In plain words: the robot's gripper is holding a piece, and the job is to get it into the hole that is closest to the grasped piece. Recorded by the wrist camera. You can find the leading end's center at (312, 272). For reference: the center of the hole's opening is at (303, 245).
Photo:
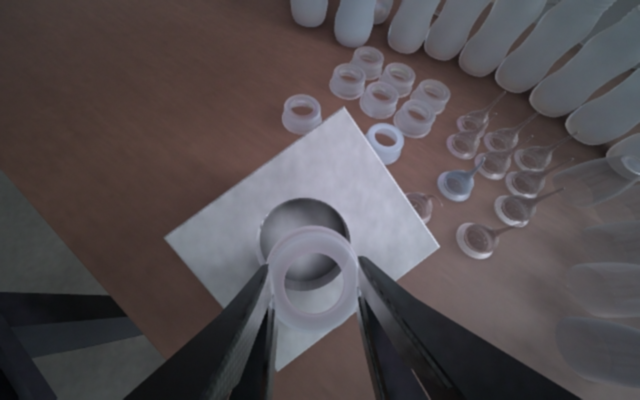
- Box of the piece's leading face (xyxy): [265, 225, 358, 321]
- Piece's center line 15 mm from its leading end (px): (314, 281)
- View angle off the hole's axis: 15°
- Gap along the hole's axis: 4.9 mm
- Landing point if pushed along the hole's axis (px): (312, 268)

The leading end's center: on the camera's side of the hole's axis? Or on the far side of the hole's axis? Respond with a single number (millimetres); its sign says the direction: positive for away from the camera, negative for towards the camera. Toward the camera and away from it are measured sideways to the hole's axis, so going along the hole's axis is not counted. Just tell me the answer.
+12.3

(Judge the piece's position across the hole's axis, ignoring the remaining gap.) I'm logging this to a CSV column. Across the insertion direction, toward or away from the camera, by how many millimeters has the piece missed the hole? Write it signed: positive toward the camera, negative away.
-12.3

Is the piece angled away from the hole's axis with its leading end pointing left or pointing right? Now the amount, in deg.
0°

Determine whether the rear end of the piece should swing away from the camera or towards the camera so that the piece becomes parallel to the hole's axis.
Away

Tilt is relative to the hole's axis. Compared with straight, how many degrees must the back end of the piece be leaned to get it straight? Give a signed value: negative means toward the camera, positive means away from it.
+8°
